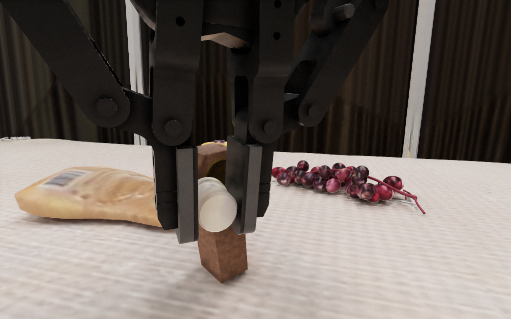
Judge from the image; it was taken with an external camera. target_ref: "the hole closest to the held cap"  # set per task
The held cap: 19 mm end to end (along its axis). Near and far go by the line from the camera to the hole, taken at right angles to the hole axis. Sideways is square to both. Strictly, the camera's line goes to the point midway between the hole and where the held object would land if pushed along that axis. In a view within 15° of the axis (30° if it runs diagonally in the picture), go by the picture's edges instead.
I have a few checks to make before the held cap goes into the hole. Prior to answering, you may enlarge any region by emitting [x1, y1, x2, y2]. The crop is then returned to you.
[70, 70, 280, 280]
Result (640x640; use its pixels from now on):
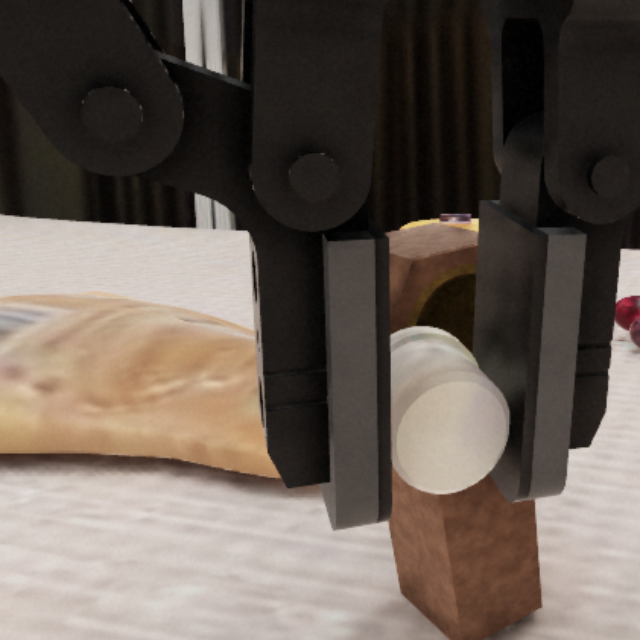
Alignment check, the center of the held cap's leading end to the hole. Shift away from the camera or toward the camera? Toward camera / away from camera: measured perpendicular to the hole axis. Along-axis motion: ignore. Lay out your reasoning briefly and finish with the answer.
Leading end at [417, 384], hole at [470, 337]
Gap along the axis ≈ 16.5 mm
Pushed straight in, it lands at [368, 358]
Its miss has a component of 82.8 px toward the camera
Scale that way ≈ 5.12 px/mm
Offset = 82.8 / 5.12 = 16.2 mm
=> Away
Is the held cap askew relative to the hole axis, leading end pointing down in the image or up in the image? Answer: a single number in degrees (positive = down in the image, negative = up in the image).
-11
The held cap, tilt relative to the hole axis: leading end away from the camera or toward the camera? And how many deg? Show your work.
Leading end at [417, 384]
10 mm back along its center line: [434, 411]
If it were straight, that would be at [452, 402]
The difference has a component of 10.9 px toward the camera
At about 6.08 px/mm, that's 10.9 / 6.08 = 1.8 mm
Its tail end leans asin(1.8 / 10) = 10° that way, so its leading end points away from the camera
=> 10° away
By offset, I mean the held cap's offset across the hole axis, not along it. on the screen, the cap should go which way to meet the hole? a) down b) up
b
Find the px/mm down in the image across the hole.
5.8
